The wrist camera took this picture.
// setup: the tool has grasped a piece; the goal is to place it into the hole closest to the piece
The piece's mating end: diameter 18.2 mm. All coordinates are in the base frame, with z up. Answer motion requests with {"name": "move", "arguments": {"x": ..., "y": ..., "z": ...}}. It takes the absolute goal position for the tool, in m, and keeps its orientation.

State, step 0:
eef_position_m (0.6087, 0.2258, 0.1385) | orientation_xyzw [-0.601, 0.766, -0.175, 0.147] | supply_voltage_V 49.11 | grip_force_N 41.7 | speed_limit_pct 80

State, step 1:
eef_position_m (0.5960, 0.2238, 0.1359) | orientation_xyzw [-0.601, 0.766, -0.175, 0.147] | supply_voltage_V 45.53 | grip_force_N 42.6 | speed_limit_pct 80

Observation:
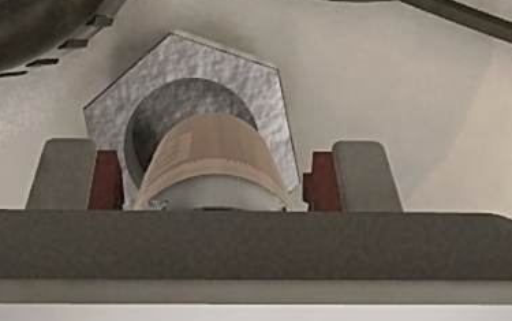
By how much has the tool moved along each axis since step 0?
(-0.0127, -0.0020, -0.0026)

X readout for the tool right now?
0.5960

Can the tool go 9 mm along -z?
{"name": "move", "arguments": {"x": 0.5960, "y": 0.2238, "z": 0.1269}}
